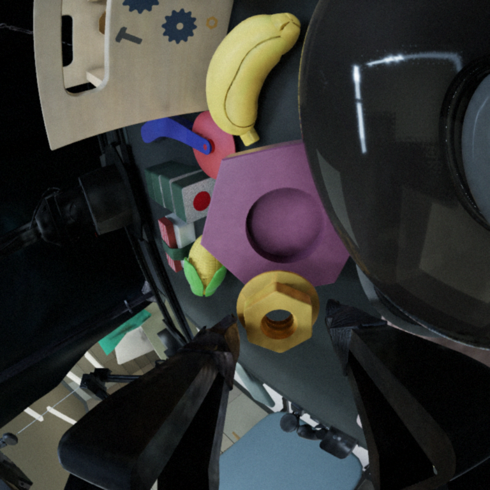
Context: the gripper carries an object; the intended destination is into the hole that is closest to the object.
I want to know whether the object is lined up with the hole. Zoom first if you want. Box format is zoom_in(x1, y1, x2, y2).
zoom_in(180, 150, 420, 390)
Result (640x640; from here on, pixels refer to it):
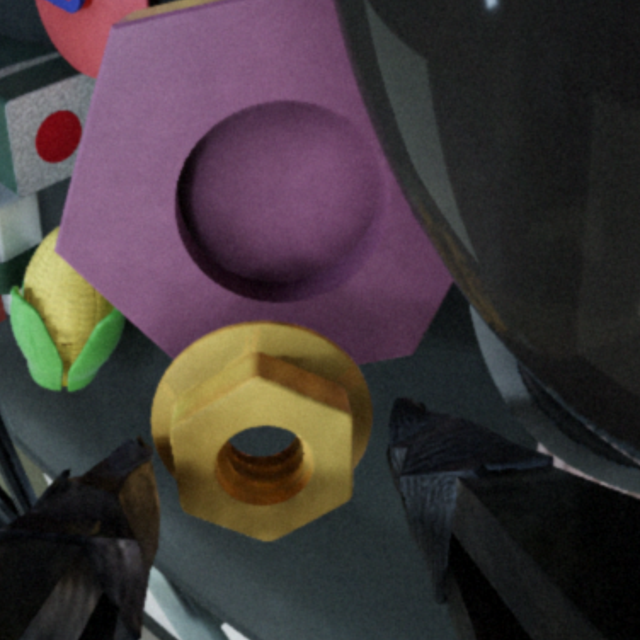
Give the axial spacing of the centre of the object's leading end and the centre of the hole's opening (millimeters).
23 mm
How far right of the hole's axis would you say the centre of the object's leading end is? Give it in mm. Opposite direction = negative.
-8
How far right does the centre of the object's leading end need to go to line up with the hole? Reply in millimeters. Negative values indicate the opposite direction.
8
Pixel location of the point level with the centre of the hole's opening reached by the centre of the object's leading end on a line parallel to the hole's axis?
(256, 340)
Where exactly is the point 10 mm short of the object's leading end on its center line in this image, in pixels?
(263, 455)
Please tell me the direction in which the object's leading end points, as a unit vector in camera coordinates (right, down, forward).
[0.10, -0.27, 0.96]
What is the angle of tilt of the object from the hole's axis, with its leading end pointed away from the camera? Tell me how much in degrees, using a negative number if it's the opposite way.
11
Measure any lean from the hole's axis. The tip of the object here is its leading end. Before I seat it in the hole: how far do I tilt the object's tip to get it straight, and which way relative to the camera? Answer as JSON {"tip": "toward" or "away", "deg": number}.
{"tip": "toward", "deg": 11}
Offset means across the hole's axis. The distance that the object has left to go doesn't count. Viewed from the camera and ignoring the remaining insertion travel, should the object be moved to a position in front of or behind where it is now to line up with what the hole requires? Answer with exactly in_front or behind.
in_front
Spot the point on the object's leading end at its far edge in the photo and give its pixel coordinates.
(273, 506)
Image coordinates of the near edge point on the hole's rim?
(268, 101)
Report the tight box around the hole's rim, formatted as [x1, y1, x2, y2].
[174, 100, 389, 302]
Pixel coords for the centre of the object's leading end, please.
(262, 420)
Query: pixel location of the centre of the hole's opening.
(284, 208)
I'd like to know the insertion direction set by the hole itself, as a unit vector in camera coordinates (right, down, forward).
[0.06, -0.44, 0.89]
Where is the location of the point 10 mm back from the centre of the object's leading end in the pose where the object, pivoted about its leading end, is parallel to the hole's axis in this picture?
(265, 465)
